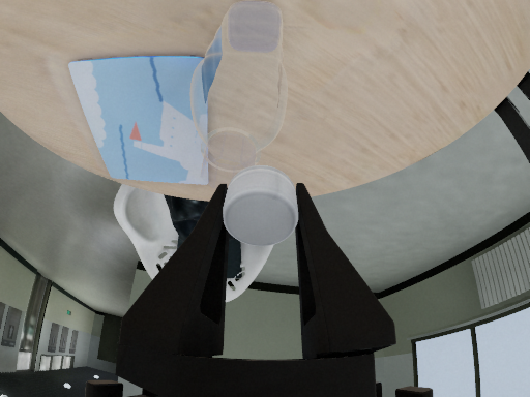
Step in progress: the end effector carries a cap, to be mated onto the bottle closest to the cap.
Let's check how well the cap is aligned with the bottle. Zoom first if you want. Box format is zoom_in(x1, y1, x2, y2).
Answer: zoom_in(200, 90, 380, 270)
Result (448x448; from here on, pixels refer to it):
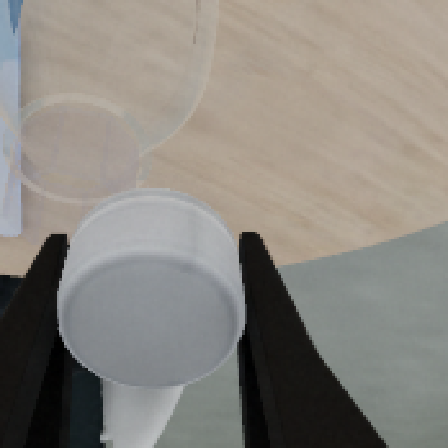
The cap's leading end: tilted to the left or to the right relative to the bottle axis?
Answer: Right
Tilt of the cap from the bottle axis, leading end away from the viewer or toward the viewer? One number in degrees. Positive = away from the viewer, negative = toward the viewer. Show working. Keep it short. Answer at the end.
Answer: If it were straight, the cap would be seen about 55° from end-on
It's seen about 35° from end-on
Its back end leans 55 - 35 = 20° toward the viewer, so its leading end points away from the viewer
Final answer: 20
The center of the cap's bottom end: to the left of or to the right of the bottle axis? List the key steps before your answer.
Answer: Leading end at x=153, y=254, bottle at x=66, y=213
Gap along the axis ≈ 7.2 mm
Pushed straight on, it lands at x=155, y=225
Its miss has a component of 90.2 px to the right
Scale that way ≈ 5.05 px/mm
Offset = 90.2 / 5.05 = 17.9 mm
Final answer: Right
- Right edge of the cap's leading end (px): x=233, y=264
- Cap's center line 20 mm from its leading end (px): x=149, y=322
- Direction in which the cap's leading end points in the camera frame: [0.02, -0.59, 0.81]
